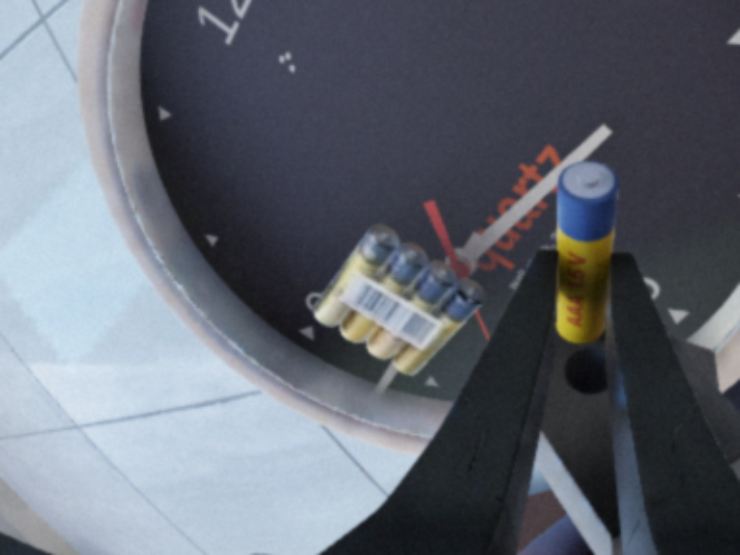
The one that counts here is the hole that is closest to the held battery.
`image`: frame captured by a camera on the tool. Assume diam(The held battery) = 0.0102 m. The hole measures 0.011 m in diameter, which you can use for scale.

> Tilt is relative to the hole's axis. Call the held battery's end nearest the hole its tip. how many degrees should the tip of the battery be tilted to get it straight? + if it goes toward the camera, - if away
-4°
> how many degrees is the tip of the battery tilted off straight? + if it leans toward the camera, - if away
+4°
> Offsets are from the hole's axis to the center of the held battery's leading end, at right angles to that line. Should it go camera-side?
Yes.
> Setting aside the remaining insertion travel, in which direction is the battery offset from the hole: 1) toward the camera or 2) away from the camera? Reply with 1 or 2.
2
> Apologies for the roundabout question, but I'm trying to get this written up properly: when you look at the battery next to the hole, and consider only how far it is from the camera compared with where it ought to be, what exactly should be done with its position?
Move it closer to the camera
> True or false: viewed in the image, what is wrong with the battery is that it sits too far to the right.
False
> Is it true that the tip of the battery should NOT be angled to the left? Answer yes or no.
yes
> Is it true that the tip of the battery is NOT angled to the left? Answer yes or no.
no
